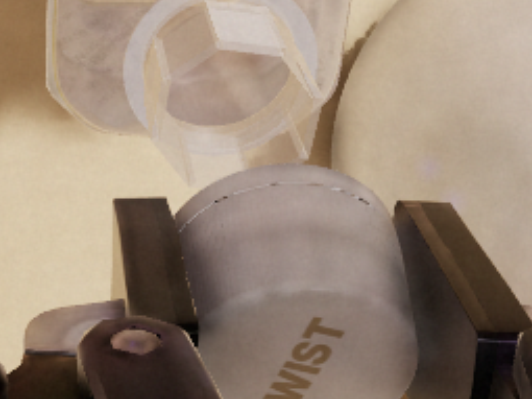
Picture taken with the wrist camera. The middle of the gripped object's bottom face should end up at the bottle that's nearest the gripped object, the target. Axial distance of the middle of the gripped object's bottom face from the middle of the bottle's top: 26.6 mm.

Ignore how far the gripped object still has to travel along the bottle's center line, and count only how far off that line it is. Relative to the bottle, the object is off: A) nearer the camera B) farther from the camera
B
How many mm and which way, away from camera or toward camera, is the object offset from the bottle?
8.3 mm away from the camera.
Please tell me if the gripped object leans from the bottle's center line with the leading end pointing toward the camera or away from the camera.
Toward
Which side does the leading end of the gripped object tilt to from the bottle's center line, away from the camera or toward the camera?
Toward
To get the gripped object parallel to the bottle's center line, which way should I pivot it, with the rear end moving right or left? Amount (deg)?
Right, 5 deg
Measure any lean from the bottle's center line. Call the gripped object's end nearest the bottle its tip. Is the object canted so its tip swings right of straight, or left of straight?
Right
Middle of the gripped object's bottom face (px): [276, 254]
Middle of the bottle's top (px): [236, 120]
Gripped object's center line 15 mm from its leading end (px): [291, 334]
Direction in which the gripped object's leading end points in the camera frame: [0.01, -0.62, 0.79]
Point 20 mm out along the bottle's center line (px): [255, 180]
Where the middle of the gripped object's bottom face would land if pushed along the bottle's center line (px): [248, 166]
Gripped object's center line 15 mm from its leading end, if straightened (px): [296, 316]
